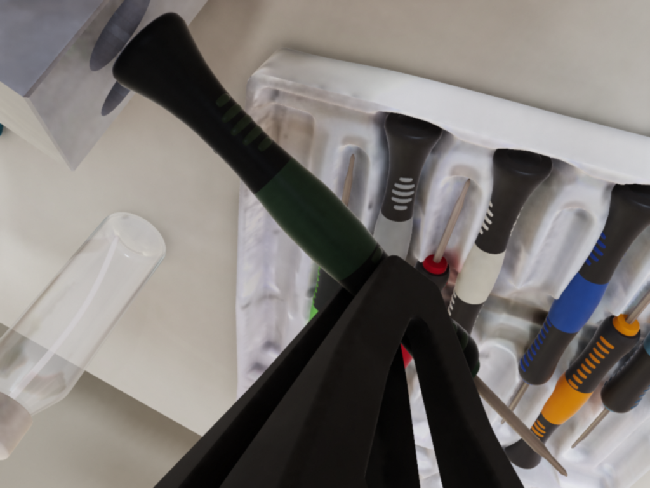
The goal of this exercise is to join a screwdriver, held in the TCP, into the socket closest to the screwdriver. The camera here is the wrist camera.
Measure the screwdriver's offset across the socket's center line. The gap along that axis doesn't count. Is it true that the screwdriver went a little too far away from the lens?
Yes

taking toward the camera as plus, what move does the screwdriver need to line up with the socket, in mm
+5.7 mm

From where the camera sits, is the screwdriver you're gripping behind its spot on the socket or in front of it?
Behind

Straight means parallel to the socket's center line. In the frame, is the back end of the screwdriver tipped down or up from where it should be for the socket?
down
